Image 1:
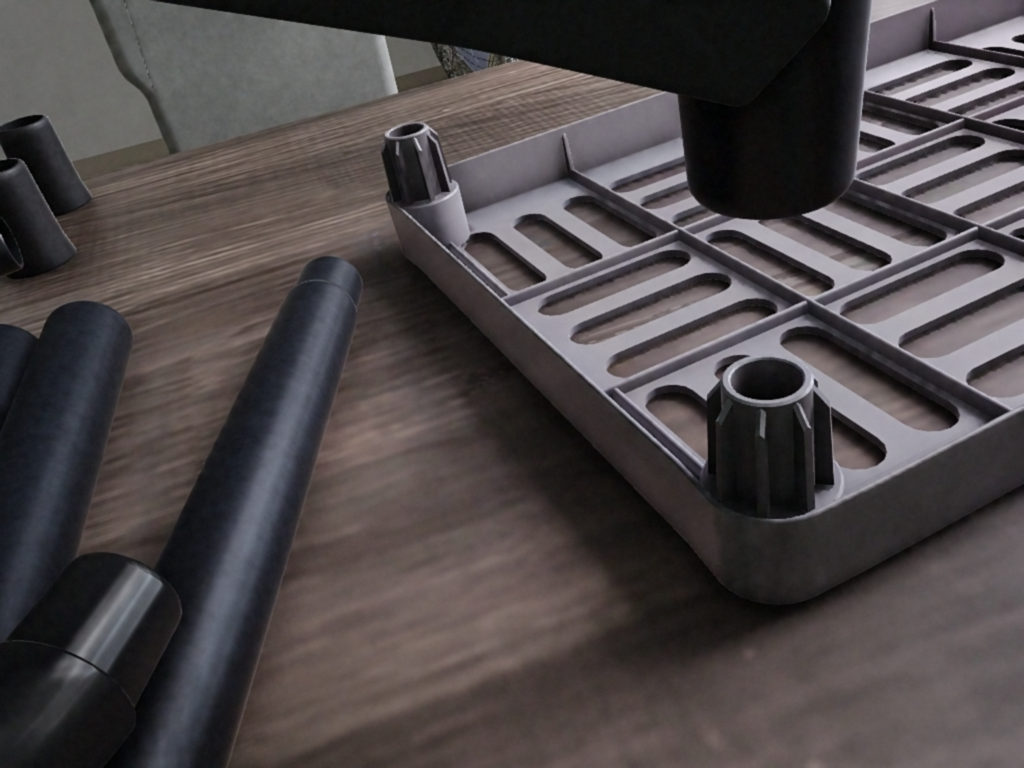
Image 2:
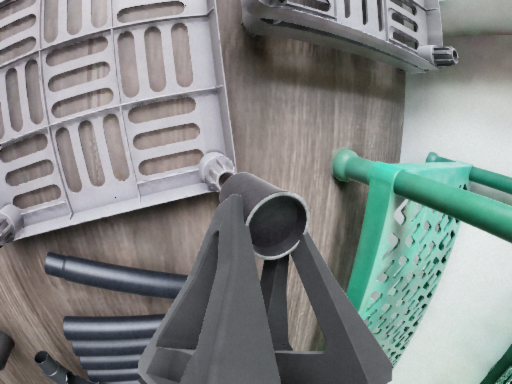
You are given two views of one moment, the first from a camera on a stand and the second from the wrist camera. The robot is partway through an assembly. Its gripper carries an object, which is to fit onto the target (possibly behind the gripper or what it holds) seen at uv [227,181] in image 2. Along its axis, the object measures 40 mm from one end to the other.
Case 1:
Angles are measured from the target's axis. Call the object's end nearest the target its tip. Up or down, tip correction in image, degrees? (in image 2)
Down 2°
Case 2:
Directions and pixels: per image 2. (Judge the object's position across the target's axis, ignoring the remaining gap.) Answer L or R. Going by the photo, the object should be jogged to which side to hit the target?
R
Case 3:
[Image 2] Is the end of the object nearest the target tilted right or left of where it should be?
left
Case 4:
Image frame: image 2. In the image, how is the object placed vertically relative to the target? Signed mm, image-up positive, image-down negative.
+2.1 mm
